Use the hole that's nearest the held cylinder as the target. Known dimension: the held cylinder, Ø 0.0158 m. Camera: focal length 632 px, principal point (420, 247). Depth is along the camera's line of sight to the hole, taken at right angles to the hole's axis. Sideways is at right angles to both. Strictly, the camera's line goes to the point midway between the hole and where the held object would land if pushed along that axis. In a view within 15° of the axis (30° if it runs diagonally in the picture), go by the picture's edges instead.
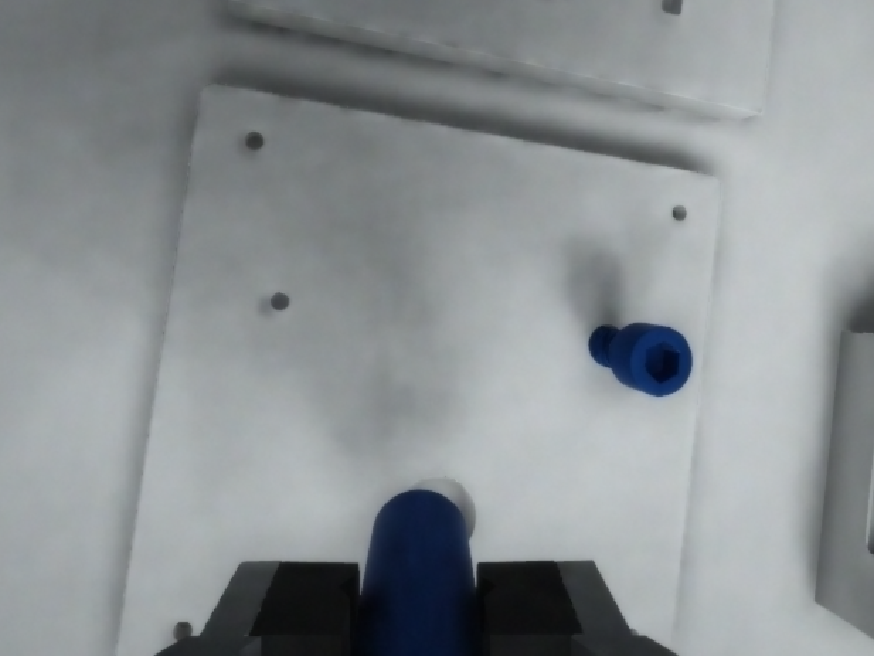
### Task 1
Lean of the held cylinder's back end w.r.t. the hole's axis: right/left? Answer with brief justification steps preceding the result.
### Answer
Leading end at (419, 535)
20 mm back along its center line: (418, 605)
If it were straight, that would be at (451, 599)
The difference has a component of 32.1 px left
At about 7.7 px/mm, that's 32.1 / 7.7 = 4.2 mm
Its back end leans asin(4.2 / 20) = 12° that way, so its leading end points right
So: left

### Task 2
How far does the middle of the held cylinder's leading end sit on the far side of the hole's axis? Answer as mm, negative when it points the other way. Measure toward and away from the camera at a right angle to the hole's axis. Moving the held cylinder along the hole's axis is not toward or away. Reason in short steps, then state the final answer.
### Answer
Leading end at (419, 535), hole at (434, 519)
Gap along the axis ≈ 18.5 mm
Pushed straight in, it lands at (399, 495)
Its miss has a component of 39.5 px to the near side
Scale that way ≈ 4.96 px/mm
Offset = 39.5 / 4.96 = 8.0 mm
So: -8.0
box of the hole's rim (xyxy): [392, 476, 475, 562]
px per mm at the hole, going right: 5.2
